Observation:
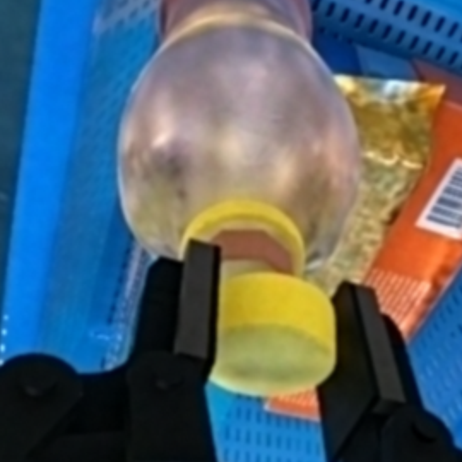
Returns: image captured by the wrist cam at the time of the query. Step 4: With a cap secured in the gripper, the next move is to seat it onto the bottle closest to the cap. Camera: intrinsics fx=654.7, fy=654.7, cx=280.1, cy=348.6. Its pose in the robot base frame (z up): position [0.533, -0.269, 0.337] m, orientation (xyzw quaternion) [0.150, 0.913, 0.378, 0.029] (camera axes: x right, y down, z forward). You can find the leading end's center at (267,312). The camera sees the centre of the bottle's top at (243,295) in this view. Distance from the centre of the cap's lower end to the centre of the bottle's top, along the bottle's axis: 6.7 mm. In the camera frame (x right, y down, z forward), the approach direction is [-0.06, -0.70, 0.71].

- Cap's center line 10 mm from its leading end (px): (265,350)
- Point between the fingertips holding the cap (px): (269,312)
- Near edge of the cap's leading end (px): (265,269)
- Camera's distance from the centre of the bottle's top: 15.0 cm
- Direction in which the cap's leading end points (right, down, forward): [0.02, -0.84, 0.54]
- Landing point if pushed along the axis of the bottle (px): (266,292)
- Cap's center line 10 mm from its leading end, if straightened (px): (269,343)

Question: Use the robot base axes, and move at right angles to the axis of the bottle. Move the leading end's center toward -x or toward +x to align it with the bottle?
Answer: +x

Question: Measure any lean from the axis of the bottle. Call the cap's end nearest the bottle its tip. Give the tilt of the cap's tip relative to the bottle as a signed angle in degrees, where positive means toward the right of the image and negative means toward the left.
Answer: +5°

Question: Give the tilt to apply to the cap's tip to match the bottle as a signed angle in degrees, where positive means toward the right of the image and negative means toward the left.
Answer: -5°

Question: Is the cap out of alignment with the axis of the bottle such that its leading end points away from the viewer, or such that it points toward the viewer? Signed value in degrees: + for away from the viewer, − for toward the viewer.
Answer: -13

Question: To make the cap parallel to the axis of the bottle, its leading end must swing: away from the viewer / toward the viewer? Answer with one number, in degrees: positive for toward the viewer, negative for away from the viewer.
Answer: -13

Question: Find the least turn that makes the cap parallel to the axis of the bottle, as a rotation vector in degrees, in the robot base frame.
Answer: [11, -8, 0]

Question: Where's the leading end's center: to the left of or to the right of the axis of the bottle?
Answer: Right

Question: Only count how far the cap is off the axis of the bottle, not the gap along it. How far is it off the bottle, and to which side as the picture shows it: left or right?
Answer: 5.1 mm to the right

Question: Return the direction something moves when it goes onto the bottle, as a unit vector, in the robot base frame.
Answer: [0.00, 0.00, -1.00]

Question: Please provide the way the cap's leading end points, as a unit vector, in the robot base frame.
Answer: [-0.14, -0.19, -0.97]
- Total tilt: 14°
